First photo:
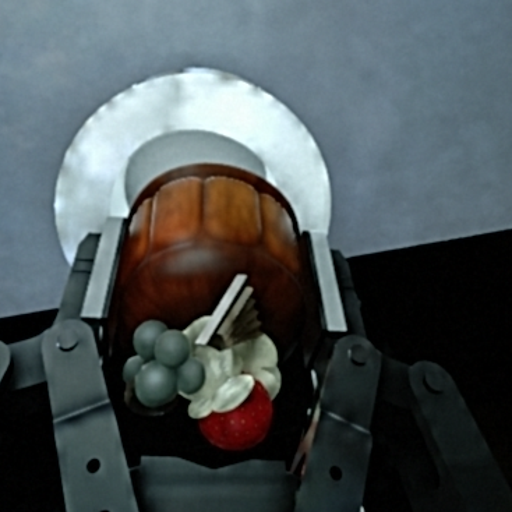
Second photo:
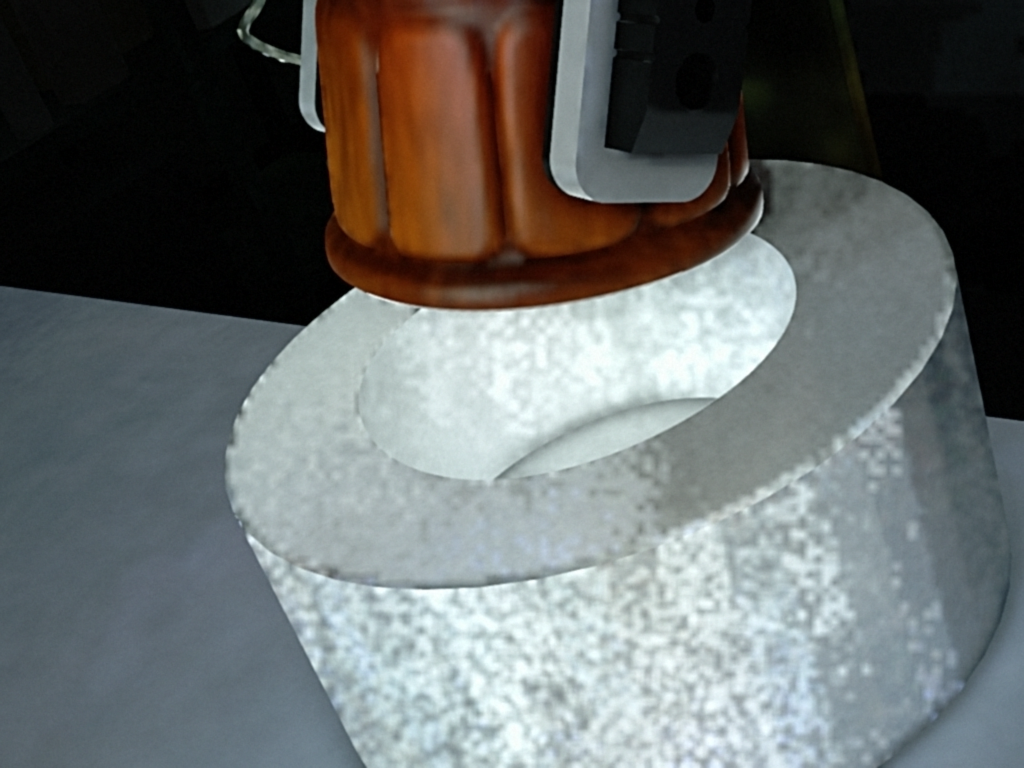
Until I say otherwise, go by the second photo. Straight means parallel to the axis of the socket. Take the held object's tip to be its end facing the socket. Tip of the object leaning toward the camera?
Yes

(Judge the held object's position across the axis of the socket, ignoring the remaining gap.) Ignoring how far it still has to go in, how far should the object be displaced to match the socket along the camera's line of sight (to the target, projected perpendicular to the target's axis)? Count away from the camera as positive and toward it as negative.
-8.3 mm

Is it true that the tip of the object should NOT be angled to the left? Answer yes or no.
yes

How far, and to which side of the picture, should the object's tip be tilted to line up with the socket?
12° to the right

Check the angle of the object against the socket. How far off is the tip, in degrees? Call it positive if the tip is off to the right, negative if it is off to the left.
-12°
